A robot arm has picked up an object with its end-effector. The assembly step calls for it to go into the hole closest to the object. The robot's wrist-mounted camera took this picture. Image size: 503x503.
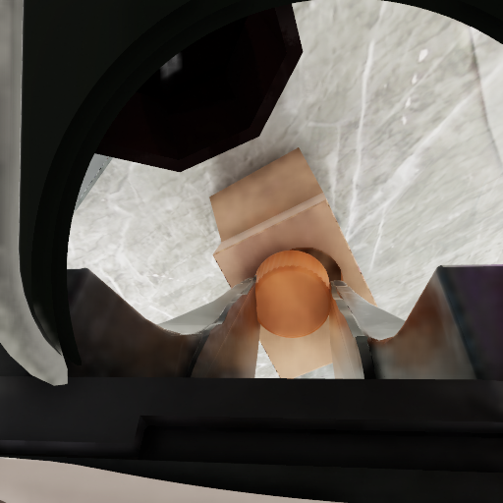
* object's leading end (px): (291, 285)
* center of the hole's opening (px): (304, 284)
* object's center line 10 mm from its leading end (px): (291, 297)
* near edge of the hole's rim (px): (304, 247)
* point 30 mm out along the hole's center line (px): (305, 316)
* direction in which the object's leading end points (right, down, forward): [0.10, -0.33, 0.94]
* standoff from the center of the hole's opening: 1.6 mm
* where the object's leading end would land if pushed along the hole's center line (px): (291, 284)
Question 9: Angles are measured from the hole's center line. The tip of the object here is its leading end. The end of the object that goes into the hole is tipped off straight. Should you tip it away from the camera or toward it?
away
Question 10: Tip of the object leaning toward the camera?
Yes
